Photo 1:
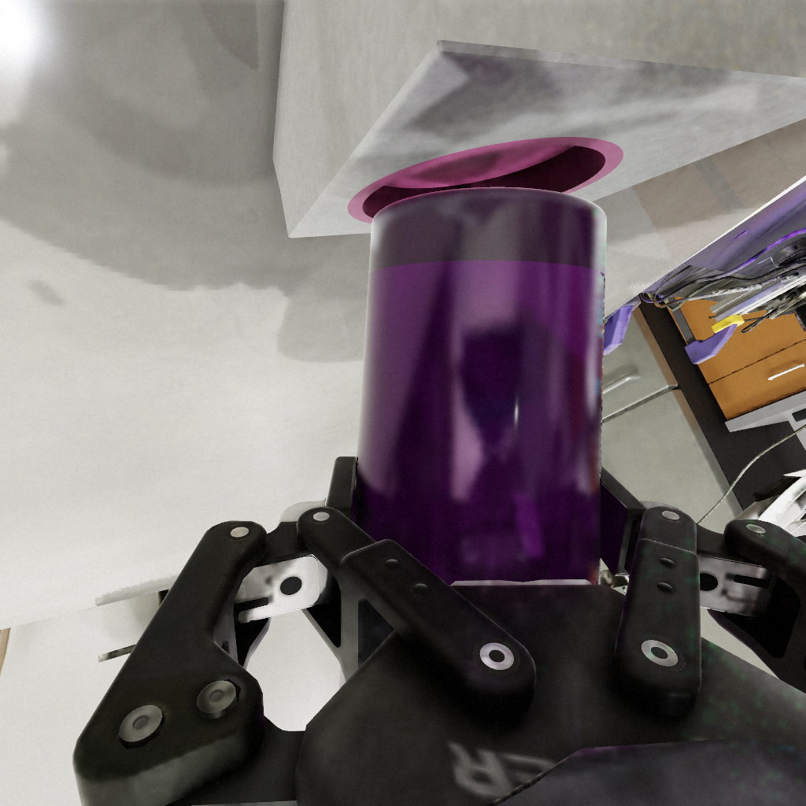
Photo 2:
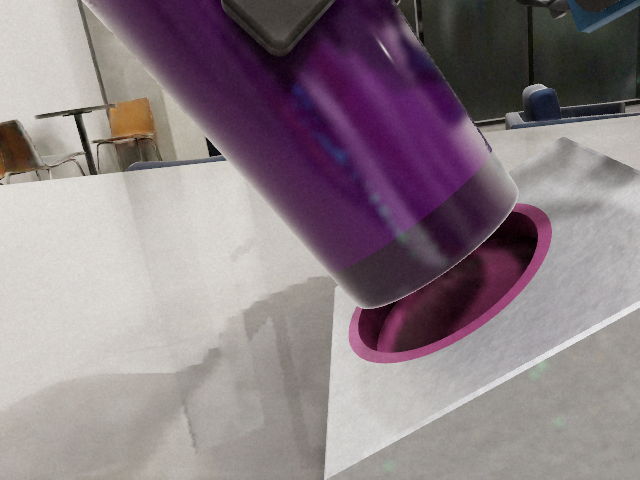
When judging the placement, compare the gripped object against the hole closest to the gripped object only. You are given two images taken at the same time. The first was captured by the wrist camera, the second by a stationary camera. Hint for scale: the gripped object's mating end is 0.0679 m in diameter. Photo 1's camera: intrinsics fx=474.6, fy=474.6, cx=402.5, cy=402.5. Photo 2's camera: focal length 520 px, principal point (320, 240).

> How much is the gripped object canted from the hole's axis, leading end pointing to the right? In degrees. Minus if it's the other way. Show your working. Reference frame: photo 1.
Leading end at (485, 220)
50 mm back along its center line: (477, 388)
If it were straight, that would be at (503, 386)
The difference has a component of 26.0 px to the left
At about 3.26 px/mm, that's 26.0 / 3.26 = 8.0 mm
Its rear end leans asin(8.0 / 50) = 9° that way, so its leading end points to the right
So: 9
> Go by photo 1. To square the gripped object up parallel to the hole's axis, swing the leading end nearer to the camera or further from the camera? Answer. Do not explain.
nearer
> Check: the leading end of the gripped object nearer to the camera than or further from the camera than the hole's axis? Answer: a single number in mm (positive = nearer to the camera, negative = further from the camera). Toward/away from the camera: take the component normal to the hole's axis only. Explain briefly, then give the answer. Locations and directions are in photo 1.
Photo 1: leading end at (485, 220), hole at (478, 192)
Photo 2: leading end at (434, 248), hole at (440, 276)
Let g be the gap along the axis, d the offset away from photo 1's camera, and s the offset to the right in photo 1
s ≈ 1.0 mm
In photo 1 it looks 8.0 mm out along the axis: 0.97 g + 0.23 d = 8.0
In photo 2 it looks 4.2 mm across the axis (right is positive): -0.89 d + 0.46 s = 4.2
Solving: g = 9.2 mm, d = -4.2 mm
So: 4.2
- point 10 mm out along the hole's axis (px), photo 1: (482, 226)
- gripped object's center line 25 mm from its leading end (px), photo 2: (390, 191)
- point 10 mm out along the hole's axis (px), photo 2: (424, 255)
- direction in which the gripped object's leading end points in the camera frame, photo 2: [0.62, 0.78, 0.08]
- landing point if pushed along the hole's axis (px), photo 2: (449, 268)
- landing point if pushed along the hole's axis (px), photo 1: (481, 188)
